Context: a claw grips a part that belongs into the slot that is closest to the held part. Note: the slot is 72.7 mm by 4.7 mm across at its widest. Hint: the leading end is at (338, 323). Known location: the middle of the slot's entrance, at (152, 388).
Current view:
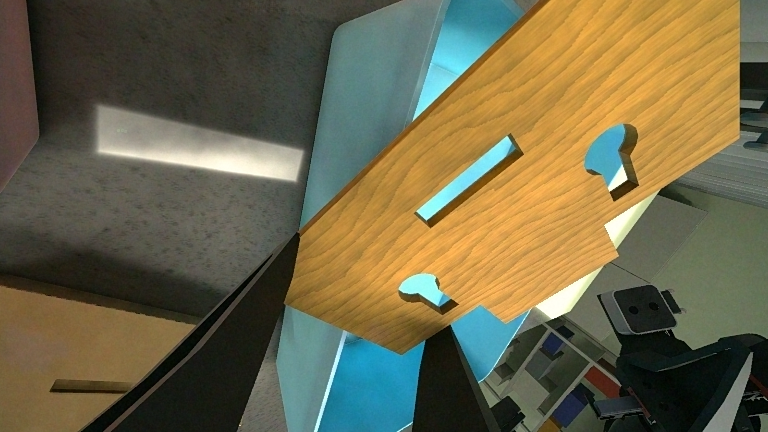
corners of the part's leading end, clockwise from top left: (249, 278), (399, 346), (401, 355), (246, 288)
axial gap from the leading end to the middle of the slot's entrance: 114 mm
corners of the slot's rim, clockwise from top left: (56, 378), (222, 386), (220, 395), (48, 392)
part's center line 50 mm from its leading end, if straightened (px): (467, 278)
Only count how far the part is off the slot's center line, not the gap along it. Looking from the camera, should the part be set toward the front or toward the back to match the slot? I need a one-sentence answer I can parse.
It should be set toward the front.
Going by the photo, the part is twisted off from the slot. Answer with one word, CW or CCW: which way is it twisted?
CW
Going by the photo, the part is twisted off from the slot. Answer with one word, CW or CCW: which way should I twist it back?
CCW
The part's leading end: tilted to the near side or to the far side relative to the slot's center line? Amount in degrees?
far side, 3°
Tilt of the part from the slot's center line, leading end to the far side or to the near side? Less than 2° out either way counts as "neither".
far side
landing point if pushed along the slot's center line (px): (159, 386)
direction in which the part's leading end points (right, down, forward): [-0.73, 0.63, 0.29]
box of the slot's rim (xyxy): [48, 378, 222, 395]
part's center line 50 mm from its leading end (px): (445, 242)
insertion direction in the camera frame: [-0.85, 0.41, 0.33]
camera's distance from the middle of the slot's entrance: 19.7 cm
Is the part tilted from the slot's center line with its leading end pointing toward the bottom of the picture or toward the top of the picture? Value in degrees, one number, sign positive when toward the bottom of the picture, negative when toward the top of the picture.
14
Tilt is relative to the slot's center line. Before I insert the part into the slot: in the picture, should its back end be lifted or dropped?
Dropped
